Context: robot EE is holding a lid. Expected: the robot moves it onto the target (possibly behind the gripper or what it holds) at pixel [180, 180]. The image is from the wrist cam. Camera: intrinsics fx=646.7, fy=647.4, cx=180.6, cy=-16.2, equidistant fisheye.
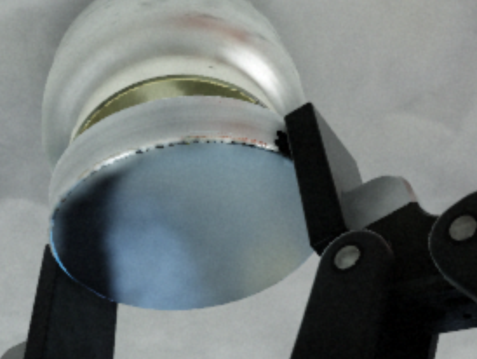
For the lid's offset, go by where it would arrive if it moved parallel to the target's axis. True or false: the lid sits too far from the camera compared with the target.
False
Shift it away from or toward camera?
Away
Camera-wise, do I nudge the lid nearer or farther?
farther
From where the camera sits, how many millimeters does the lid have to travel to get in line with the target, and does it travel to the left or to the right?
1 mm, to the left
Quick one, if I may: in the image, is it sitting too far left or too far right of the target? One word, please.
right
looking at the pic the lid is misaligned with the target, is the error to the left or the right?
to the right
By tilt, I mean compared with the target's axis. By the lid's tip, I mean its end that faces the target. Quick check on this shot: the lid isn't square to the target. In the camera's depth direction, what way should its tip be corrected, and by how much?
Away from the camera, 16°
